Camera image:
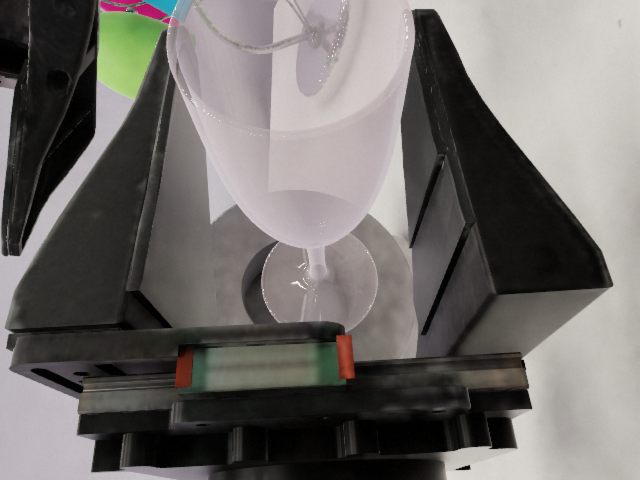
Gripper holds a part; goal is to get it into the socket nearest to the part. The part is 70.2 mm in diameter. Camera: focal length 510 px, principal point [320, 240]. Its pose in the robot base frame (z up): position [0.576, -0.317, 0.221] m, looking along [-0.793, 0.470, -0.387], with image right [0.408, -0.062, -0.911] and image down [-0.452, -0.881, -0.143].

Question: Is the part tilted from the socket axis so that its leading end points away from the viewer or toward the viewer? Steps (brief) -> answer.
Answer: Leading end at [319, 280]
50 mm back along its center line: [316, 255]
If it were straight, that would be at [328, 242]
The difference has a component of 14.5 px toward the viewer
At about 1.7 px/mm, that's 14.5 / 1.7 = 8.5 mm
Its tail end leans asin(8.5 / 50) = 10° that way, so its leading end points away from the viewer
Answer: Away
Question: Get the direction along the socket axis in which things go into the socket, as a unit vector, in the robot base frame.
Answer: [-0.95, 0.00, -0.32]
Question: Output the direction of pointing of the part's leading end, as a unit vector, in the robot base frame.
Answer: [-0.89, 0.14, -0.44]
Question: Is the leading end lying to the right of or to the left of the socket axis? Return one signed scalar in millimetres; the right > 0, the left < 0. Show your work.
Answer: Leading end at [319, 280], socket at [299, 288]
Gap along the axis ≈ 8.8 mm
Pushed straight in, it lands at [318, 286]
Its miss has a component of 17.5 px to the right
Scale that way ≈ 1.61 px/mm
Offset = 17.5 / 1.61 = 10.9 mm
Answer: 10.9
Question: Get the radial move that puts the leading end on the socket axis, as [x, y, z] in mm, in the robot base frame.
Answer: [-3.6, -0.8, 10.8]
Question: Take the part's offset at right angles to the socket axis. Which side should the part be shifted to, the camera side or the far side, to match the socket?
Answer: The camera side, 3.5 mm.
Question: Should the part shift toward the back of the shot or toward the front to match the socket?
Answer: Toward the front
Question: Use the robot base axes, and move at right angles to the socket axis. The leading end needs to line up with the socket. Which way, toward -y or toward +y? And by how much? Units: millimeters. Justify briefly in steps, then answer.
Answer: Move to the right ≈ -10.9 mm, along [0.31, -0.24, -0.92]
Move away from the viewer ≈ -3.5 mm, along [0.07, 0.97, -0.23]
y: -10.9 × -0.24 + -3.5 × 0.97 = -0.8 mm
Answer: 0.8 mm -y
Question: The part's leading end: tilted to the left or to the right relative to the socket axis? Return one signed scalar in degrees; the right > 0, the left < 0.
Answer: 6
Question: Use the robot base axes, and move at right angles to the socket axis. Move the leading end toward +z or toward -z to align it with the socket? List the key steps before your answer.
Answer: Move to the right ≈ -10.9 mm, along [0.31, -0.24, -0.92]
Move away from the viewer ≈ -3.5 mm, along [0.07, 0.97, -0.23]
z: -10.9 × -0.92 + -3.5 × -0.23 = 10.8 mm
Answer: +z
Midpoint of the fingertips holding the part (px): [298, 60]
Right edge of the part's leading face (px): [376, 291]
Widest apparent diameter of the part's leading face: 115 px
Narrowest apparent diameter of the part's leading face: 111 px
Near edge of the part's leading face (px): [309, 337]
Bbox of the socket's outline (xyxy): [241, 237, 357, 344]
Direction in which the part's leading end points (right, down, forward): [0.03, 0.34, 0.94]
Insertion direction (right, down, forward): [-0.10, 0.47, 0.88]
